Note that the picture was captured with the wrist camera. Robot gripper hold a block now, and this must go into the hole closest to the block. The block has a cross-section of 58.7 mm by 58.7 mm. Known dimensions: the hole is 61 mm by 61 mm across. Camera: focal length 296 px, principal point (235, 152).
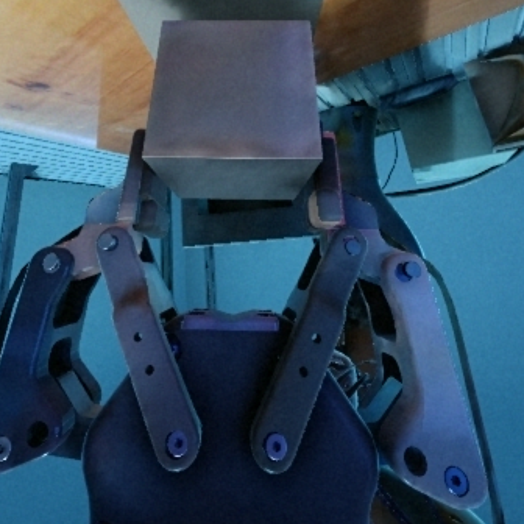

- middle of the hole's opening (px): (240, 164)
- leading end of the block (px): (236, 146)
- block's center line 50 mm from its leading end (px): (234, 95)
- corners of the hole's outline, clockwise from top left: (194, 128), (280, 117), (292, 206), (197, 215)
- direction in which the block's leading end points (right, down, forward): [0.02, 0.37, 0.93]
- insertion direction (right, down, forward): [0.12, 0.29, 0.95]
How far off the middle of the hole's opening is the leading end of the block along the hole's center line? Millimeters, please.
Hard to tell at this size: probably 29 to 50 mm. A closer look would settle it.
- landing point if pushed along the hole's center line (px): (243, 164)
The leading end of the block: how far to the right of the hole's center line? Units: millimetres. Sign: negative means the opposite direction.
2
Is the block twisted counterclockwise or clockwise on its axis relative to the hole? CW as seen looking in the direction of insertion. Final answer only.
clockwise
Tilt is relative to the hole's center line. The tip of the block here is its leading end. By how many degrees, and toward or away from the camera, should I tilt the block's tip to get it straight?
2.6 degrees, away from the camera.
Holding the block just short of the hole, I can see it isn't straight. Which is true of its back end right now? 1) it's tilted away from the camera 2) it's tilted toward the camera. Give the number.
1
